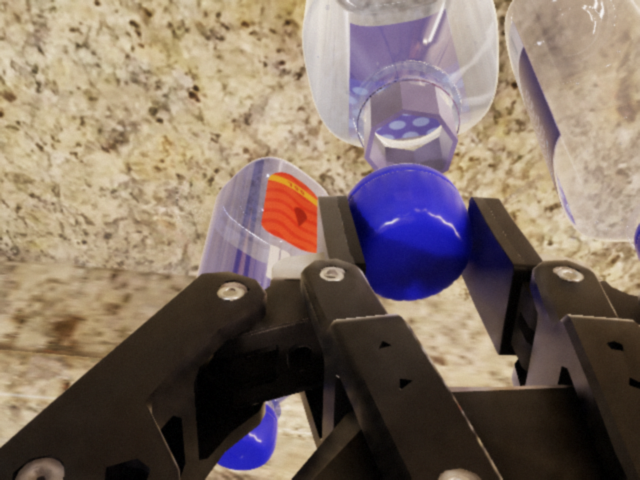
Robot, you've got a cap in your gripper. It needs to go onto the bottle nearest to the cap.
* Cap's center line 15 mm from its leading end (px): (409, 247)

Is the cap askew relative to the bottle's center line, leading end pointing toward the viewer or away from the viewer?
Away

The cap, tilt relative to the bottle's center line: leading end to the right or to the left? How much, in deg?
5 degrees left

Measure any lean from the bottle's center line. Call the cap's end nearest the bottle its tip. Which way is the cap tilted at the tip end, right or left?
Left

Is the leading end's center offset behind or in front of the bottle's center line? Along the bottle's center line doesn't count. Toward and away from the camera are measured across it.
Behind

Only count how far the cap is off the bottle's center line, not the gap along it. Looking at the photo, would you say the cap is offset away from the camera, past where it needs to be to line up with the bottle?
Yes
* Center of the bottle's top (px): (410, 149)

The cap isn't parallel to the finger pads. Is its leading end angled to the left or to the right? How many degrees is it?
0 degrees
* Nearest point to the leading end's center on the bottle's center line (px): (416, 203)
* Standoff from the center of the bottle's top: 24 mm
